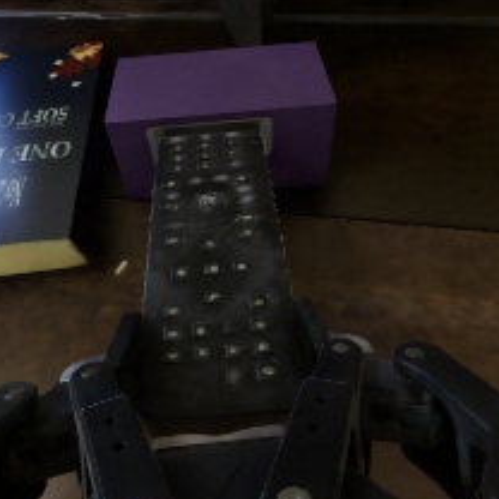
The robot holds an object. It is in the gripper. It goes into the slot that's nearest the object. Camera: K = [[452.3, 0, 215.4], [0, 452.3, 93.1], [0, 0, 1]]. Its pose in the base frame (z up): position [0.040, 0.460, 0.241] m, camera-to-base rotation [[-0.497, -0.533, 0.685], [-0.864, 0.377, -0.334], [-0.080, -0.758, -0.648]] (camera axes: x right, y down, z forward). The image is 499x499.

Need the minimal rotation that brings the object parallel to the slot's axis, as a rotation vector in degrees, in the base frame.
[-2, -3, -1]
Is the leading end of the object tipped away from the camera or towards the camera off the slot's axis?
Away
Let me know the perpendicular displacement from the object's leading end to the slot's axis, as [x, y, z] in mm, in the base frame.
[0.0, 0.0, -2.5]
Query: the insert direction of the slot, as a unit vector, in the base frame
[0.89, -0.47, 0.00]
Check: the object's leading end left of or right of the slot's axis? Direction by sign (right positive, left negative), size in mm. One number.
0
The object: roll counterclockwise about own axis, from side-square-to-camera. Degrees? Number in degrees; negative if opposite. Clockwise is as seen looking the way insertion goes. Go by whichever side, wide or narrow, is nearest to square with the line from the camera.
2
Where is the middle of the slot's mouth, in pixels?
(210, 142)
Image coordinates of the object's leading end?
(210, 147)
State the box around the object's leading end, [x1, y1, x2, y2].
[161, 128, 258, 164]
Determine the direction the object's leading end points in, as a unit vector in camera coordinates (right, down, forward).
[-0.04, -0.59, 0.80]
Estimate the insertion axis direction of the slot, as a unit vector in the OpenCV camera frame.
[-0.04, -0.65, 0.76]
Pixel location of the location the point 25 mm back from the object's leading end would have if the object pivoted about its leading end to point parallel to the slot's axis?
(212, 181)
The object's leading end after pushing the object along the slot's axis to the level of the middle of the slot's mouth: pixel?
(210, 139)
